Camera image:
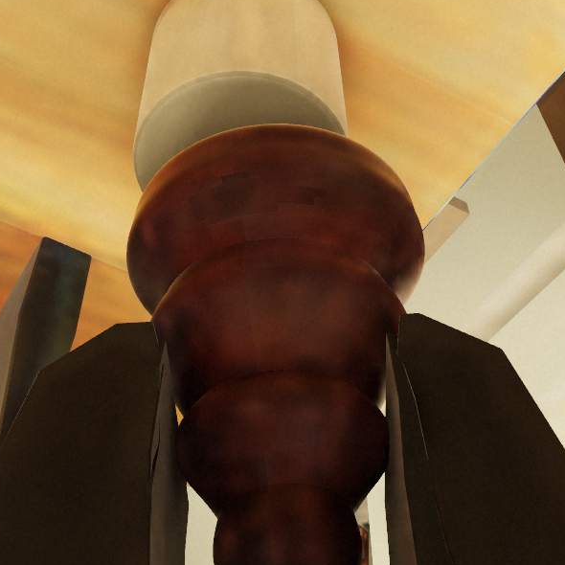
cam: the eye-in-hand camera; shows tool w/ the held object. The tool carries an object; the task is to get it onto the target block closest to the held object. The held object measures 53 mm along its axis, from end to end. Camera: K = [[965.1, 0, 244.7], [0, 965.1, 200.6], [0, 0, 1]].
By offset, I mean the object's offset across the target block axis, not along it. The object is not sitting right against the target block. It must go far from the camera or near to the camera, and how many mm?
Far from the camera, by 2.6 mm.
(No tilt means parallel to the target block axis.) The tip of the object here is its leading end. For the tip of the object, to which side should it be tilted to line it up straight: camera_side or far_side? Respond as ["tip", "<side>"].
["tip", "far_side"]
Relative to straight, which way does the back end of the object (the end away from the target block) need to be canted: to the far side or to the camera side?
Camera side
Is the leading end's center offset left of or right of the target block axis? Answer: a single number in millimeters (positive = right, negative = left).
4.0
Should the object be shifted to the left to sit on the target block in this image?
Yes
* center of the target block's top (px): (241, 166)
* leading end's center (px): (273, 211)
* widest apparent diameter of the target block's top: 219 px
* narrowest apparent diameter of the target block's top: 175 px
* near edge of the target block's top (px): (240, 71)
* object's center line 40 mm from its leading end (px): (286, 534)
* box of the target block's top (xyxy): [131, 72, 350, 248]
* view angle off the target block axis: 37°
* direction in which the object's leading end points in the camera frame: [-0.01, -0.72, 0.70]
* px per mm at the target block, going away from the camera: 6.2
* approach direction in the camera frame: [0.01, -0.63, 0.78]
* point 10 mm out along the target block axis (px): (239, 215)
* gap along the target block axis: 12.3 mm
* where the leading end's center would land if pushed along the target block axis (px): (272, 150)
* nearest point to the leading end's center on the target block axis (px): (239, 227)
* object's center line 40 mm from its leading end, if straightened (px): (277, 505)
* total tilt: 7°
